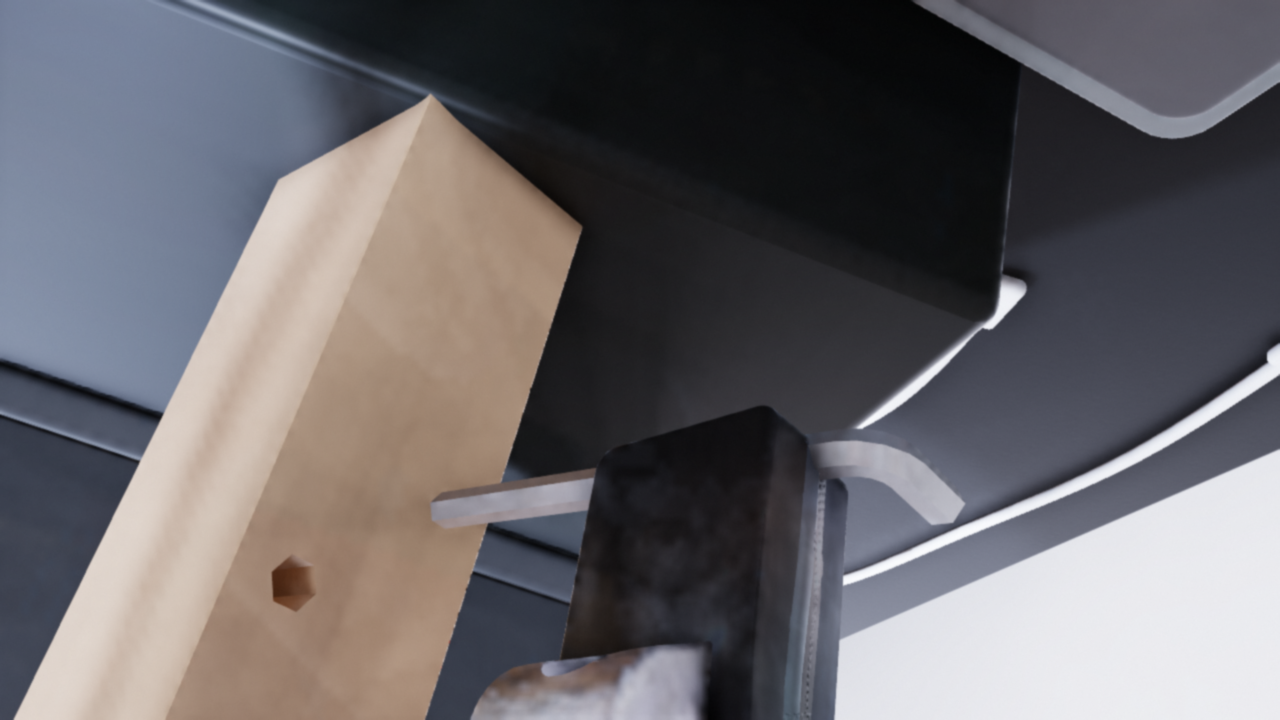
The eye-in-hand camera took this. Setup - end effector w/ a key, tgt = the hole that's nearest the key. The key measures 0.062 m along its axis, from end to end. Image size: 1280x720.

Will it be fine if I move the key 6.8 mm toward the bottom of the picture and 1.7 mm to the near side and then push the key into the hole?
Not yet. Swing the key's tail end 3° to the near side, pivoting on its leading end. Then make that move, and slide it straight in.
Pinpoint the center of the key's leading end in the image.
(443, 510)
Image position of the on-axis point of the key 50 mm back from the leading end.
(789, 461)
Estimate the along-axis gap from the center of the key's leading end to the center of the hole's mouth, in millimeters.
32.3 mm
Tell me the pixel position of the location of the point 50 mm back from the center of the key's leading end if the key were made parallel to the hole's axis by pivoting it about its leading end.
(773, 459)
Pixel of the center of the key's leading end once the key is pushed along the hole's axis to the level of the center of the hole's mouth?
(300, 532)
